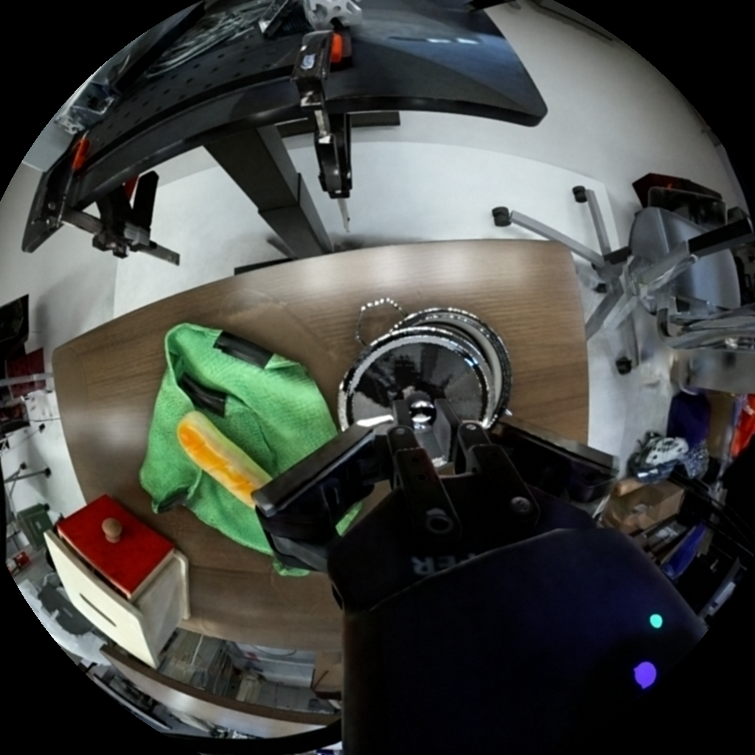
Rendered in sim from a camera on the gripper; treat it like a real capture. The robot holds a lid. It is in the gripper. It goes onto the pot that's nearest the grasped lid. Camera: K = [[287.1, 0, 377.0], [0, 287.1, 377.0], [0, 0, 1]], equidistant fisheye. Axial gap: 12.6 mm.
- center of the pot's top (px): (445, 384)
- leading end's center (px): (419, 407)
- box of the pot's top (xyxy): [369, 307, 512, 455]
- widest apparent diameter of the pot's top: 149 px
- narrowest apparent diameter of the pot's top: 142 px
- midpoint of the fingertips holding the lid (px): (419, 414)
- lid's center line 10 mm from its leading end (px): (421, 414)
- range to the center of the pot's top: 19.0 cm
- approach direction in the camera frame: [-0.02, -0.10, 0.99]
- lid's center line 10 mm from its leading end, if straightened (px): (421, 411)
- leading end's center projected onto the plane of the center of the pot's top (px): (416, 403)
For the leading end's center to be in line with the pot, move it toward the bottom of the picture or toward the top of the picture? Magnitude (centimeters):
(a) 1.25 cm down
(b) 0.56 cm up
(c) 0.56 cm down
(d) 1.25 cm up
d
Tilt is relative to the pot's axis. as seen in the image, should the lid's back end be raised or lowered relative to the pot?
it should be raised.
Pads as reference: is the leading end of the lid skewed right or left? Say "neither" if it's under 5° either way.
neither
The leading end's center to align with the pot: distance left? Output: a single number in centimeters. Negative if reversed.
-1.92
